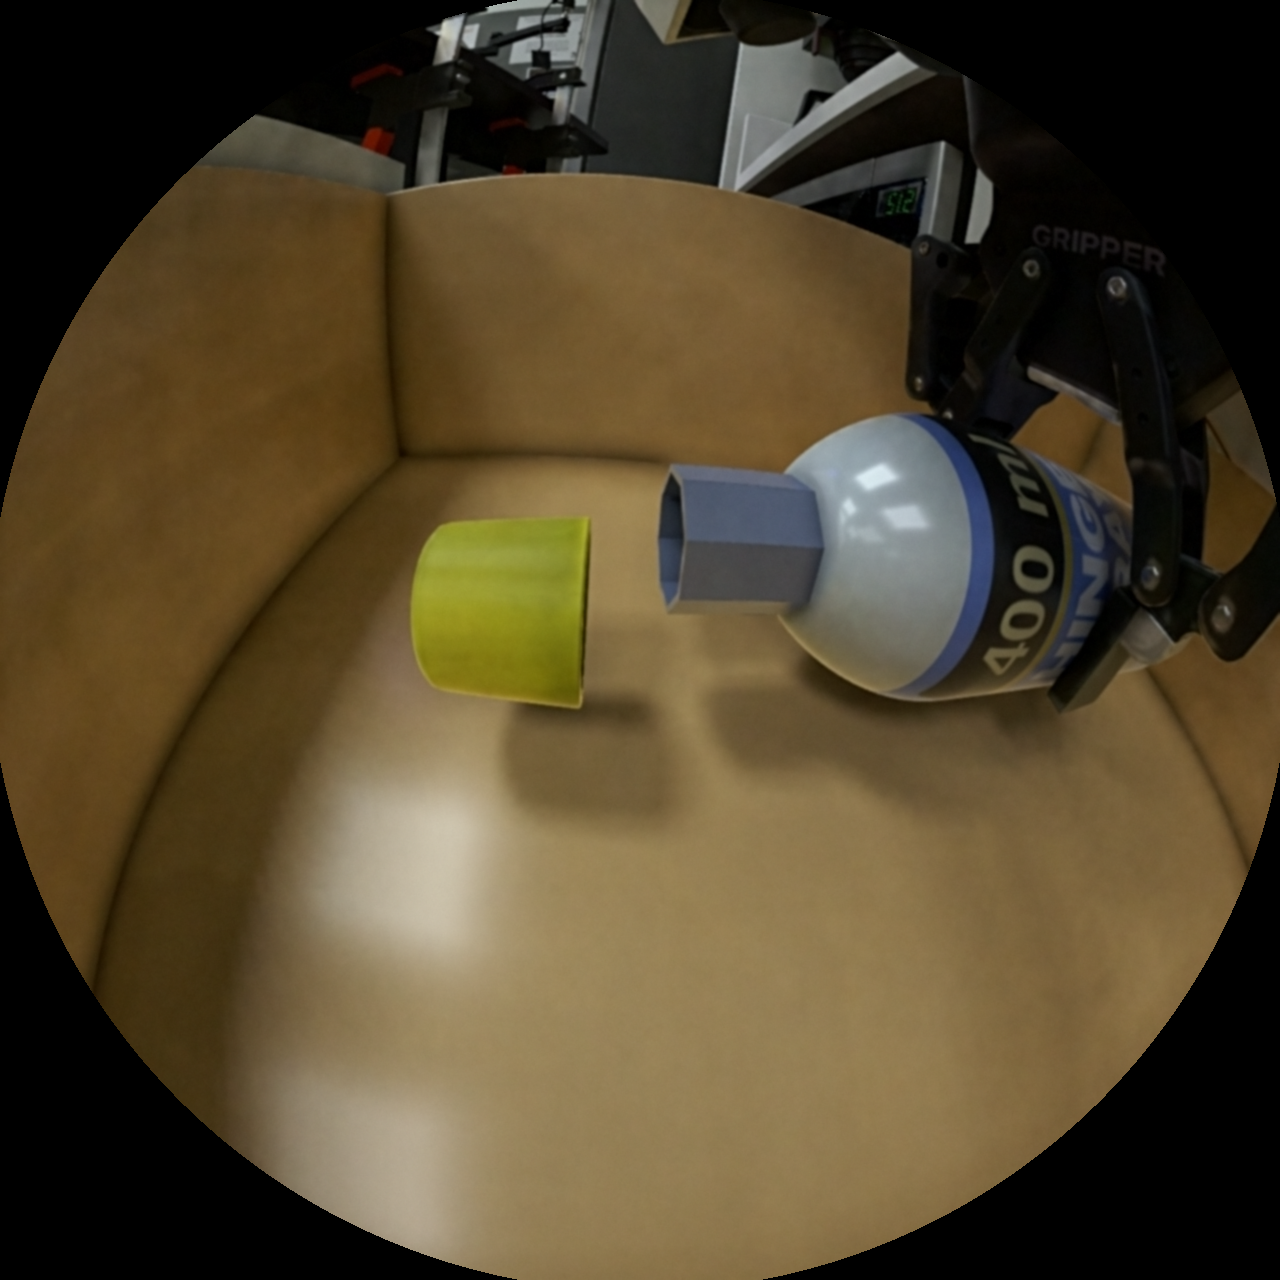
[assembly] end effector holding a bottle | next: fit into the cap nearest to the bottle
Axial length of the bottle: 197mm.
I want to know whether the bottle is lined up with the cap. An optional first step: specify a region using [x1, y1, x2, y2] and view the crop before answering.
[450, 290, 1080, 920]
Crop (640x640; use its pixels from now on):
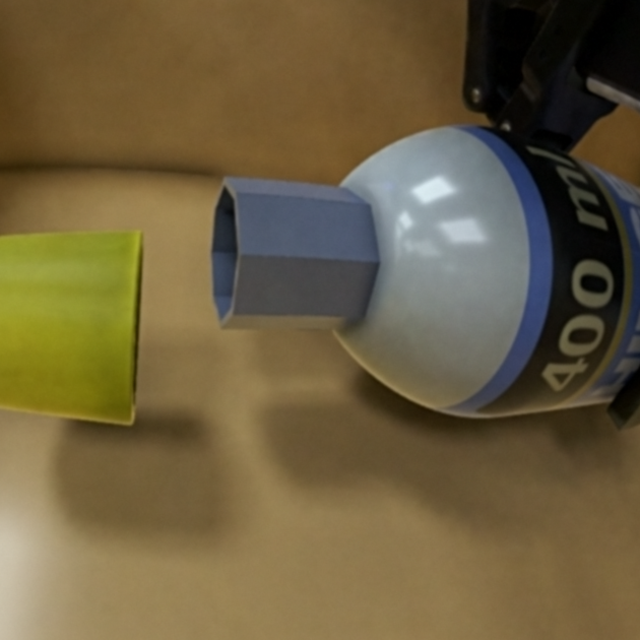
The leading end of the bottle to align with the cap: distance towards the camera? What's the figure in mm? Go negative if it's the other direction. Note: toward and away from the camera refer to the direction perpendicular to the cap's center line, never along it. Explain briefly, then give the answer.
Leading end at (222, 253), cap at (137, 327)
Gap along the axis ≈ 14.5 mm
Pushed straight in, it lands at (142, 247)
Its miss has a component of 0.4 px away from the camera
Scale that way ≈ 0.13 px/mm
Offset = 0.4 / 0.13 = 3.1 mm
Answer: 3.1
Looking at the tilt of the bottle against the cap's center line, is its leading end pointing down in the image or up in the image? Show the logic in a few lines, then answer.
Leading end at (222, 253)
50 mm back along its center line: (445, 267)
If it were straight, that would be at (449, 280)
The difference has a component of 12.6 px up in the image
At about 4.57 px/mm, that's 12.6 / 4.57 = 2.8 mm
Its rear end leans asin(2.8 / 50) = 3° that way, so its leading end points down in the image
Answer: down
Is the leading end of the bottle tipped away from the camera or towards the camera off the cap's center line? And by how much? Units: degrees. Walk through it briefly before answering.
Leading end at (222, 253)
50 mm back along its center line: (445, 267)
If it were straight, that would be at (449, 280)
The difference has a component of 4.2 px away from the camera
At about 2.64 px/mm, that's 4.2 / 2.64 = 1.6 mm
Its rear end leans asin(1.6 / 50) = 2° that way, so its leading end points towards the camera
Answer: towards, 2°
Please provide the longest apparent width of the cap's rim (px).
169 px
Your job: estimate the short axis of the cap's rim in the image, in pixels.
5 px
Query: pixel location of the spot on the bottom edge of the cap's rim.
(134, 410)
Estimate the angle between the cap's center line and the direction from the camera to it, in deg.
89°
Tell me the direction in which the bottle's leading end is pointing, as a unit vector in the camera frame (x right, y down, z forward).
[-0.99, 0.01, -0.12]
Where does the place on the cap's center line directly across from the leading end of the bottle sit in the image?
(220, 332)
